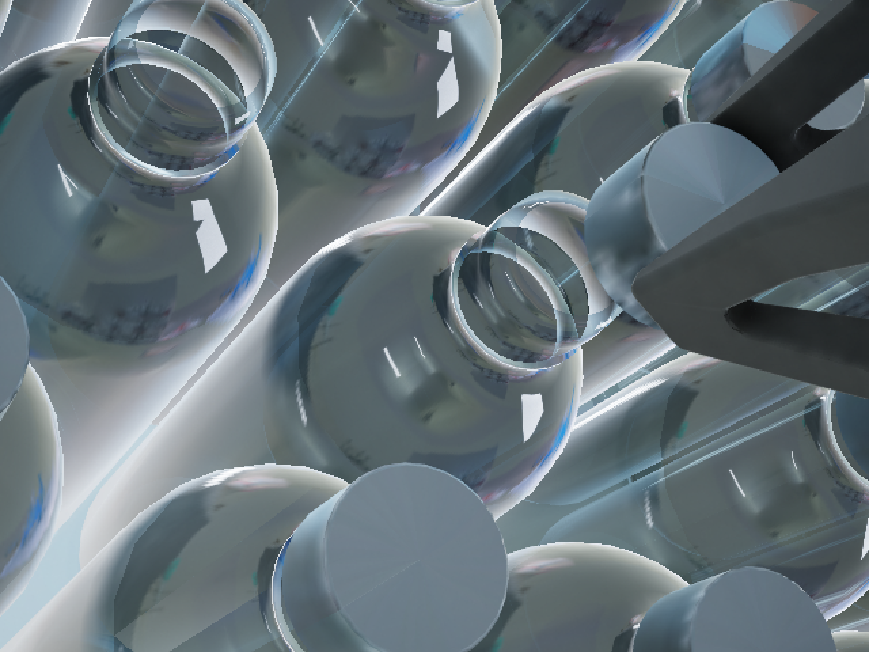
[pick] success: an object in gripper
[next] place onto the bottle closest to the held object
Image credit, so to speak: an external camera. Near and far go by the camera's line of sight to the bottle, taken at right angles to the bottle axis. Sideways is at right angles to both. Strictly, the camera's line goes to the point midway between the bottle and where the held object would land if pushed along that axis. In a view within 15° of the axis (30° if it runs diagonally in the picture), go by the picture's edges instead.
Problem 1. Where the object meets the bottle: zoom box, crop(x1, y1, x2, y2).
crop(420, 120, 800, 500)
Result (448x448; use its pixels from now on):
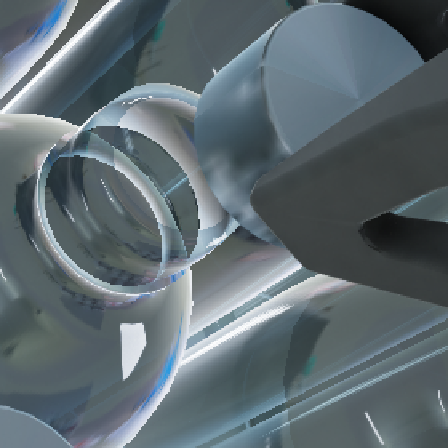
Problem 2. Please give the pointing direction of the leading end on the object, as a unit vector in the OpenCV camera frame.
[-0.42, 0.35, 0.84]
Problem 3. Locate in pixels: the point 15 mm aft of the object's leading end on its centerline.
[349, 106]
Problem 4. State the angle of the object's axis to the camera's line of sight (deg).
41°
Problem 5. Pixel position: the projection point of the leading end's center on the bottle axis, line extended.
[223, 126]
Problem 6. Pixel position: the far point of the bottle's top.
[232, 122]
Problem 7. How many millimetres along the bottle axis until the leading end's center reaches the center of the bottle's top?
12.3 mm
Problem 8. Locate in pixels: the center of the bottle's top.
[177, 163]
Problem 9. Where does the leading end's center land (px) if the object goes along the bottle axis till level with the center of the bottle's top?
[237, 188]
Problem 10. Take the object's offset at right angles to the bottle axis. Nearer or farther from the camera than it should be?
farther
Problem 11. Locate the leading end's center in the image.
[285, 153]
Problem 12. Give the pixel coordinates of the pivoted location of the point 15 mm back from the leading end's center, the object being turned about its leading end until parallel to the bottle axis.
[349, 106]
